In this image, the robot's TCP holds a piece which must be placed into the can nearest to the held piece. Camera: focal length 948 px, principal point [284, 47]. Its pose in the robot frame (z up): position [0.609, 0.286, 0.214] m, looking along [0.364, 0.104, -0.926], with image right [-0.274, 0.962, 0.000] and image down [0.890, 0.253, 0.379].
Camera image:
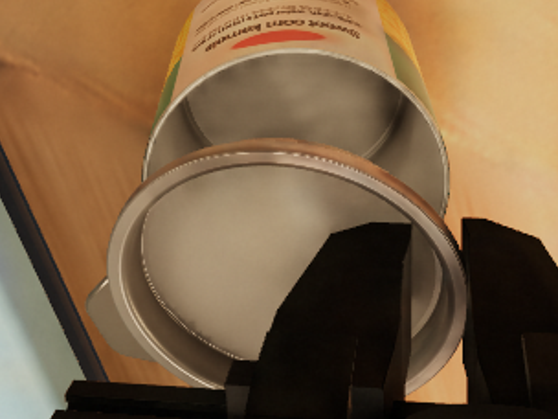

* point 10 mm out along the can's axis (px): [296, 218]
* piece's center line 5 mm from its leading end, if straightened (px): [290, 277]
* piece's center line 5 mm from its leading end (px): [286, 280]

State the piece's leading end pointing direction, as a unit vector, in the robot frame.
[-0.18, 0.10, -0.98]
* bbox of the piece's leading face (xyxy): [140, 136, 446, 366]
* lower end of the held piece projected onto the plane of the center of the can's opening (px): [290, 204]
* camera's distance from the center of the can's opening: 18.6 cm

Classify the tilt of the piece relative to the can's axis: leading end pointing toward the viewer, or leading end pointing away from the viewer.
toward

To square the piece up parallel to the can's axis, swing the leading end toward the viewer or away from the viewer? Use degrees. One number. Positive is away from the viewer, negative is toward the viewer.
9
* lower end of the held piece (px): [290, 260]
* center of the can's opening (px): [296, 190]

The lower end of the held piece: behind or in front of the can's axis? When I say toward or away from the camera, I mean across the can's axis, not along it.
behind

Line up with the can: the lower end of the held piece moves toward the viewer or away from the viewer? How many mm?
toward, 3.3 mm

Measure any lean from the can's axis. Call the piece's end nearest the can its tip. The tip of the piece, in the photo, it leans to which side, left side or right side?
right
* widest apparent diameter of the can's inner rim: 296 px
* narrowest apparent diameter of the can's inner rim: 257 px

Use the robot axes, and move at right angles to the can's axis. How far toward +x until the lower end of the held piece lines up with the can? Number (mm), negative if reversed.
-3.6

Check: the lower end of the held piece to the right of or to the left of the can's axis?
left

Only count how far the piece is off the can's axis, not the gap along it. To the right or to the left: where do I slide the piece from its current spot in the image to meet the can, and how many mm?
To the right, 1.2 mm
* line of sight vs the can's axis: 31°
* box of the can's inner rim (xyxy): [148, 52, 443, 311]

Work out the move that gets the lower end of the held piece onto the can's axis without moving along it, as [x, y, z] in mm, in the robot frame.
[-3.6, 0.2, 0.0]
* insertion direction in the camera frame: [0.00, -0.38, 0.93]
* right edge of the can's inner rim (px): [444, 187]
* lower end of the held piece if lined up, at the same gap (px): [297, 244]
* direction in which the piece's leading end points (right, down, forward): [0.14, -0.51, 0.85]
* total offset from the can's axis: 3.6 mm
